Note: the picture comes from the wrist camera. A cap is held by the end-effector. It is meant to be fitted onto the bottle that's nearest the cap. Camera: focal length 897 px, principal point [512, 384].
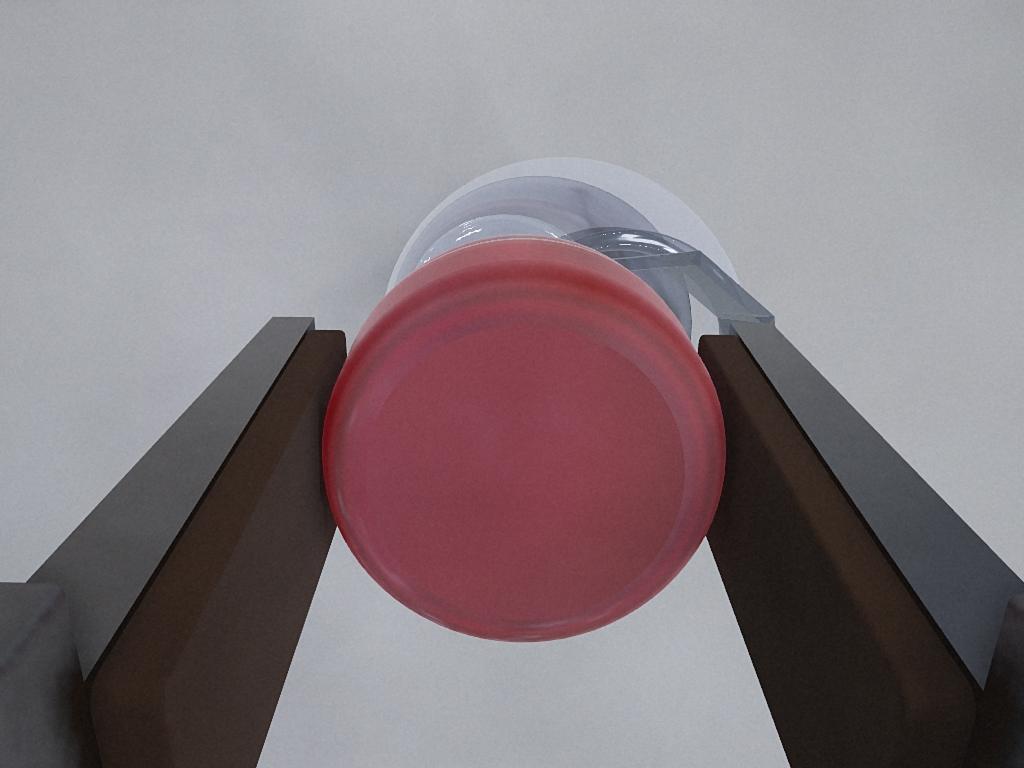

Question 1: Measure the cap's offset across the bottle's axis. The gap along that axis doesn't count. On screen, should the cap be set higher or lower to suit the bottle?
higher
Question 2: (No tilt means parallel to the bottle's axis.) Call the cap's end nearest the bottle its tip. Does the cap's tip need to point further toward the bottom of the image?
Yes
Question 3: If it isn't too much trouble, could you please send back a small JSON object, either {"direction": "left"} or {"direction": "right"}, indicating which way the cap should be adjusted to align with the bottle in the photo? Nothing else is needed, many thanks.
{"direction": "right"}
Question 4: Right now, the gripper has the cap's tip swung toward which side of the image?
Right
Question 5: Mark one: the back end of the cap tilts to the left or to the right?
left
